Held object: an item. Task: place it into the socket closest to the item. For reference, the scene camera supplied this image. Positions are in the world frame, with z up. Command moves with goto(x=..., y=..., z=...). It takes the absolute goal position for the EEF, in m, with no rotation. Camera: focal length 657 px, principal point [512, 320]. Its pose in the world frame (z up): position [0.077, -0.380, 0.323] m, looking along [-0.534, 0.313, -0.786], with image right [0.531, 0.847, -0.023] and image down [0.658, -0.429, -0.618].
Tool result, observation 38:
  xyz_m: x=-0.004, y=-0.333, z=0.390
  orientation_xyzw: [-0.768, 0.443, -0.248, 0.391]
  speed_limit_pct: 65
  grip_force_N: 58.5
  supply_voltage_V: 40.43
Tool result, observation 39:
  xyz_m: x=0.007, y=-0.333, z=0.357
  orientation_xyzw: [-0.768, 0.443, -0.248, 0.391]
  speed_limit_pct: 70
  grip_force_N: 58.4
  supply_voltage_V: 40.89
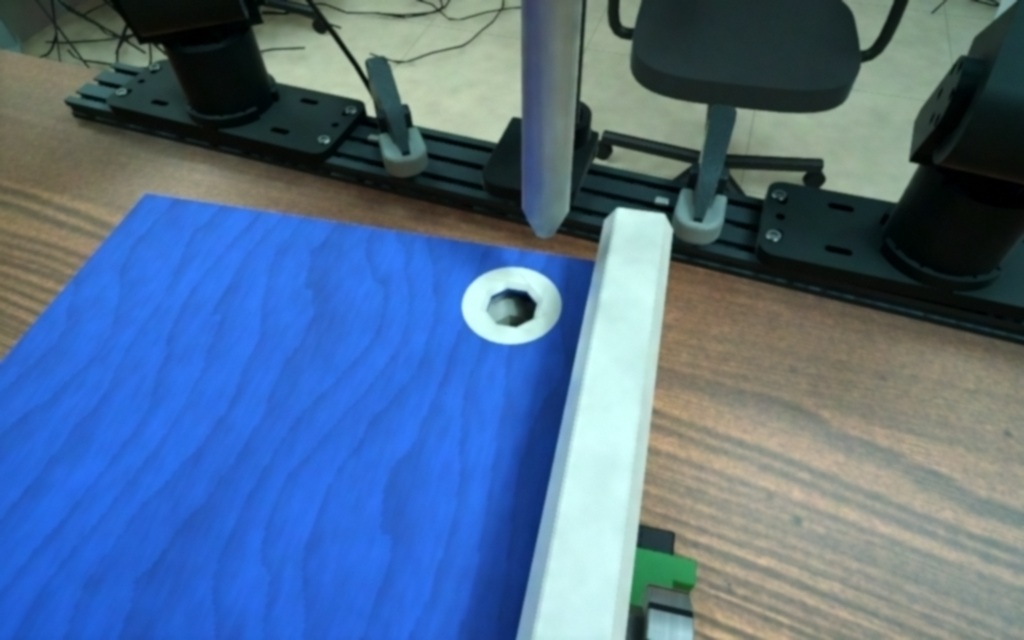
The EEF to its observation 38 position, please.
goto(x=-0.004, y=-0.333, z=0.390)

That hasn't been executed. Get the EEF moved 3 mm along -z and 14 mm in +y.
goto(x=0.007, y=-0.319, z=0.354)
